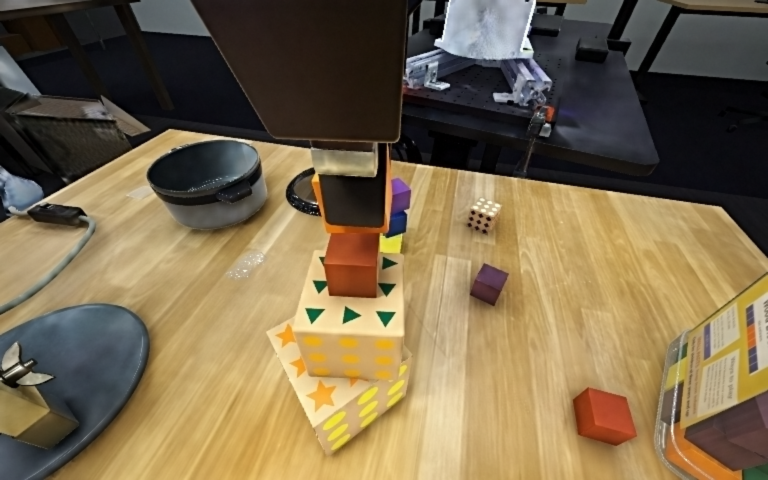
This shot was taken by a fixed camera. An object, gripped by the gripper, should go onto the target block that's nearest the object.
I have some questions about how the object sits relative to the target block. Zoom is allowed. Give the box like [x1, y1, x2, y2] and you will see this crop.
[280, 150, 430, 300]
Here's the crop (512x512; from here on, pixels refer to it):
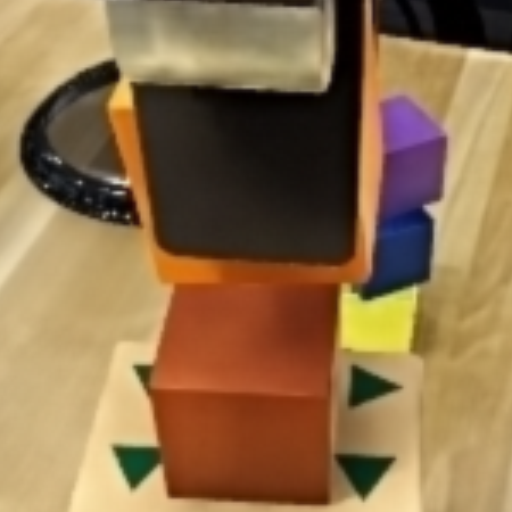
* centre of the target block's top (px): [249, 323]
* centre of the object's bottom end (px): [278, 217]
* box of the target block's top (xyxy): [145, 260, 342, 396]
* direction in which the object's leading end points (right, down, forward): [0.09, 0.71, 0.69]
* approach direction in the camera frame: [-0.02, 0.72, 0.69]

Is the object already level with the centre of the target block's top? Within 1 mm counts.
no
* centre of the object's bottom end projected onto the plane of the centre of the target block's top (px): [283, 335]

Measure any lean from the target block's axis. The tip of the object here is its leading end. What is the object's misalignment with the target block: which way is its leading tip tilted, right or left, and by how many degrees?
Right, 6.0 degrees

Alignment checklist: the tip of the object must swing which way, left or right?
left

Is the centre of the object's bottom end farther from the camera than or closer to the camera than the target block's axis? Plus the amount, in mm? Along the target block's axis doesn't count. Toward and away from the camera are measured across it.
closer, 2.8 mm

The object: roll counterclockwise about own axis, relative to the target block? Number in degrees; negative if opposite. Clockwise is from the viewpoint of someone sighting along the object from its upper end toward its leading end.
-2.1

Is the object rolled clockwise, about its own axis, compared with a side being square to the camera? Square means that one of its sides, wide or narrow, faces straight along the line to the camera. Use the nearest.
yes
